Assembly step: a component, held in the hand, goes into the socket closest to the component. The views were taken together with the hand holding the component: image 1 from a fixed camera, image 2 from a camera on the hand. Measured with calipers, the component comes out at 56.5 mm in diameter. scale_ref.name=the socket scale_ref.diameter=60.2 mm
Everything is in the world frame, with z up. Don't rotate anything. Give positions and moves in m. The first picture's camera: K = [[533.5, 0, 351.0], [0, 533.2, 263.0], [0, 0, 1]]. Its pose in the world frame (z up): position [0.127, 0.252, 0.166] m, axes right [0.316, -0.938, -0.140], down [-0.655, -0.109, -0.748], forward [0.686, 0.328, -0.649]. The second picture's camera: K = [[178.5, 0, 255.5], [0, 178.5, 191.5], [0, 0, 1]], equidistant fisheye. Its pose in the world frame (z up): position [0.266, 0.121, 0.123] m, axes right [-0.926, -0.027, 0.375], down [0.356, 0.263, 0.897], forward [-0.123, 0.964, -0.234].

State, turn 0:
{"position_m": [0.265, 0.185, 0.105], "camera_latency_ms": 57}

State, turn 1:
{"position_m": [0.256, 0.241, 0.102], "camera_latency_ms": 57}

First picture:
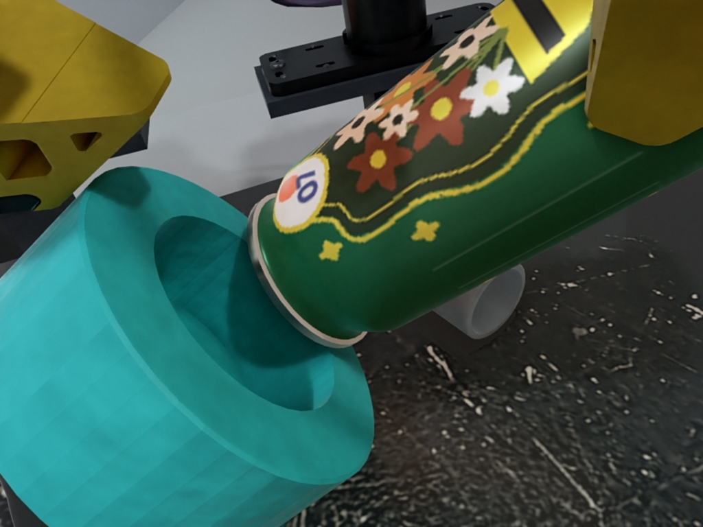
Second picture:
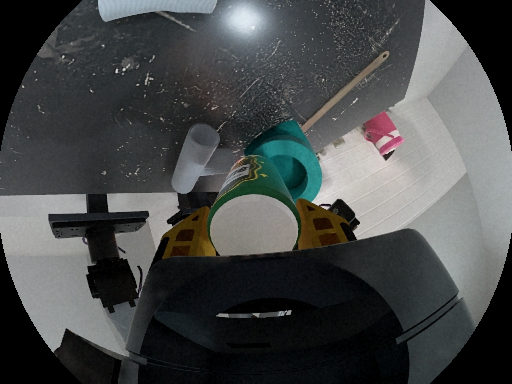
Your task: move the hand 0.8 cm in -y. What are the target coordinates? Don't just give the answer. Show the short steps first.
Now at [0.256, 0.241, 0.102]
Move by [0.000, -0.008, 0.000]
x: 0.256 + 0.000 = 0.256
y: 0.241 - 0.008 = 0.233
z: 0.102 + 0.000 = 0.102
Answer: [0.256, 0.233, 0.102]
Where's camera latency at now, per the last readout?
57 ms
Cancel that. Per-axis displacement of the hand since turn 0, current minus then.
[-0.009, 0.056, -0.003]
